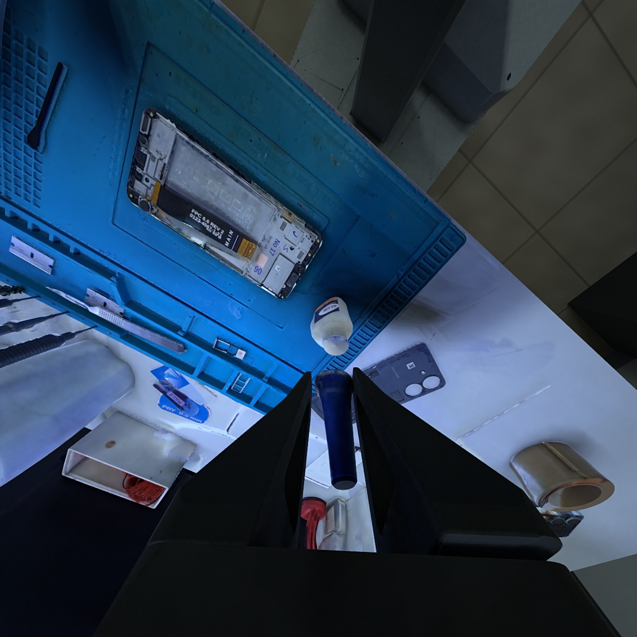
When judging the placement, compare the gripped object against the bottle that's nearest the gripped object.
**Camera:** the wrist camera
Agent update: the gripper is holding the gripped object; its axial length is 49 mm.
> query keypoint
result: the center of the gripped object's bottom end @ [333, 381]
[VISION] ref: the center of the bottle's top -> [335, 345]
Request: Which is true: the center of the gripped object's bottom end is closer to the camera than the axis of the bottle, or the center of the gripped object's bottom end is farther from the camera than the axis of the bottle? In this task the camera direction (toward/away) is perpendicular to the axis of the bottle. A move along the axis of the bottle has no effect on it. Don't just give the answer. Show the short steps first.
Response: Leading end at [333, 381], bottle at [335, 345]
Gap along the axis ≈ 23.9 mm
Pushed straight on, it lands at [332, 358]
Its miss has a component of 12.5 px farther from the camera
Scale that way ≈ 1.21 px/mm
Offset = 12.5 / 1.21 = 10.3 mm
Answer: Farther

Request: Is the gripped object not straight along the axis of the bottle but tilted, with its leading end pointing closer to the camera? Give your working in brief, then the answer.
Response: If it were straight, the gripped object would be seen about 42° from end-on
It's seen about 48° from end-on
Its rear end leans 48 - 42 = 6° farther from the camera, so its leading end points closer to the camera
Answer: Yes

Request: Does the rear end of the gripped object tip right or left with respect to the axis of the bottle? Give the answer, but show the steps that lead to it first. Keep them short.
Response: Leading end at [333, 381]
30 mm back along its center line: [339, 433]
If it were straight, that would be at [335, 428]
The difference has a component of 4.1 px right
At about 2.22 px/mm, that's 4.1 / 2.22 = 1.8 mm
Its rear end leans asin(1.8 / 30) = 3° that way, so its leading end points left
Answer: Right
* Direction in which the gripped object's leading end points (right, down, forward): [-0.02, -0.48, 0.88]
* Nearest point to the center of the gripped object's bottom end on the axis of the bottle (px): [337, 367]
